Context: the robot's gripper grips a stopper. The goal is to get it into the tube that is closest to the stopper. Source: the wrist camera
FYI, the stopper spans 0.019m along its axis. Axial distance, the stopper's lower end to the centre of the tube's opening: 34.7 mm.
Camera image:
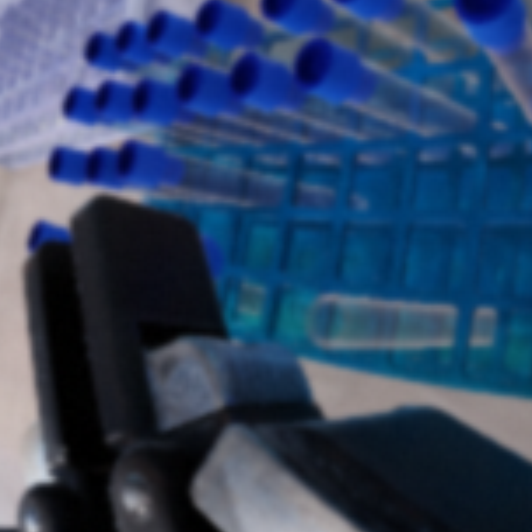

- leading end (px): [204, 259]
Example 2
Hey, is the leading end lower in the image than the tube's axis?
no
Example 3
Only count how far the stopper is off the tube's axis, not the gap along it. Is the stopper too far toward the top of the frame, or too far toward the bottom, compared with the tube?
Too far toward the top
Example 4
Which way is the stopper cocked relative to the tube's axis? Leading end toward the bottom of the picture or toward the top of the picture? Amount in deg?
Hard to tell from this view: probably between 38° up and 8° up. A closer look or another angle would help.
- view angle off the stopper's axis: 41°
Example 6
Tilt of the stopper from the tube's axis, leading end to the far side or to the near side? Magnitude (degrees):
Unclear from this view: probably between 18° to the near side and 12° to the far side. A closer look or another angle would help.
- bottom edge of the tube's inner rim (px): [321, 342]
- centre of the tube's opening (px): [325, 320]
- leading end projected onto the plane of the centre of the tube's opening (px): [319, 279]
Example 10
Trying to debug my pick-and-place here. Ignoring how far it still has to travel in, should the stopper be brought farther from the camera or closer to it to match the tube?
Closer
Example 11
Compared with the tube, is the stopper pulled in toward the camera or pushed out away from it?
Pushed out
